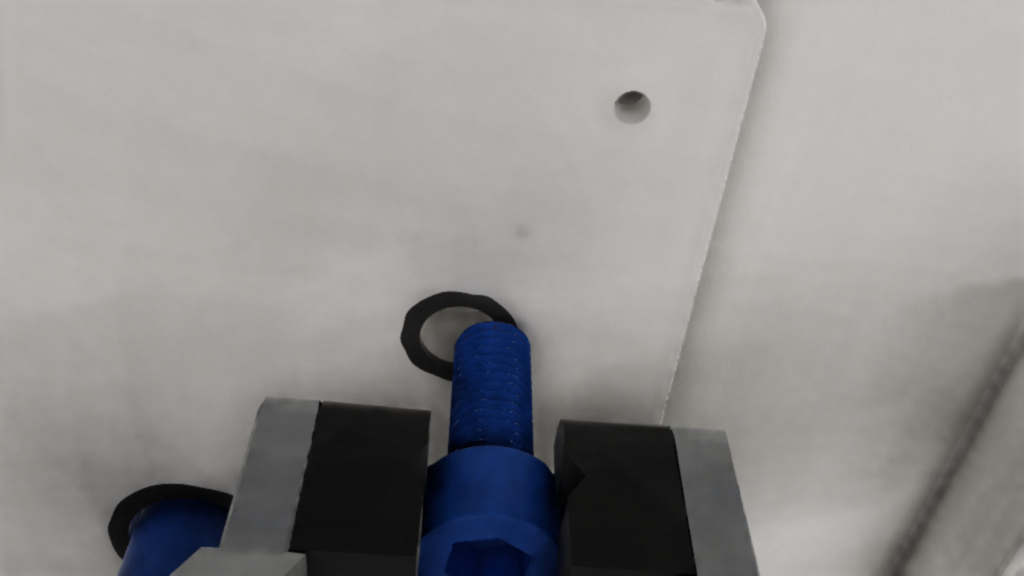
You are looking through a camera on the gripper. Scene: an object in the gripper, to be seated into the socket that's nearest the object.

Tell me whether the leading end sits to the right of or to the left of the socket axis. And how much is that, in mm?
3.5 mm right

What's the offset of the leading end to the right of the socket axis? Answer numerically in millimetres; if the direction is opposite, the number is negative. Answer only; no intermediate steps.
3.5

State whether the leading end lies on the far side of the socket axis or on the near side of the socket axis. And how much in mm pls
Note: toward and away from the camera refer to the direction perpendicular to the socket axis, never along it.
0.2 mm to the far side
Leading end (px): [492, 347]
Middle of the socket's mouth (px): [460, 338]
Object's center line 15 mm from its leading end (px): [489, 449]
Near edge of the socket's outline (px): [461, 306]
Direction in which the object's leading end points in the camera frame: [0.00, -0.60, 0.80]
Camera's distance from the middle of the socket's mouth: 10.6 cm
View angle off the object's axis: 40°
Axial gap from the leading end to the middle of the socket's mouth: 1.0 mm
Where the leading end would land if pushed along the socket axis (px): [492, 341]
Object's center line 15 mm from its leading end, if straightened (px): [490, 449]
